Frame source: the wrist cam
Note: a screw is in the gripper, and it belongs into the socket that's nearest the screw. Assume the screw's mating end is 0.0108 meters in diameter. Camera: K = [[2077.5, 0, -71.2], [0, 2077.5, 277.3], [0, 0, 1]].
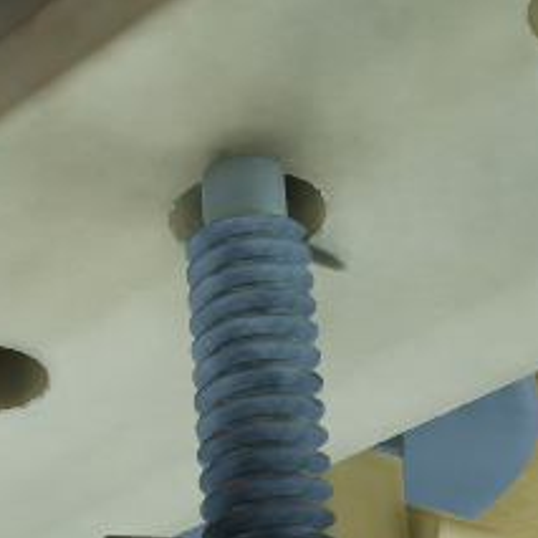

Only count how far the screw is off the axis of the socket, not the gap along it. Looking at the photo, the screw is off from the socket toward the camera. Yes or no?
Yes
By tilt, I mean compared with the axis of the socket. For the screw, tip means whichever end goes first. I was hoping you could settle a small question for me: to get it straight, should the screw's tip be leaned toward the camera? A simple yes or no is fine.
No
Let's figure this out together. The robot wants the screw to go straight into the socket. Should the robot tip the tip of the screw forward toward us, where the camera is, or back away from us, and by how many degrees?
Back away from us, 7.2 degrees.
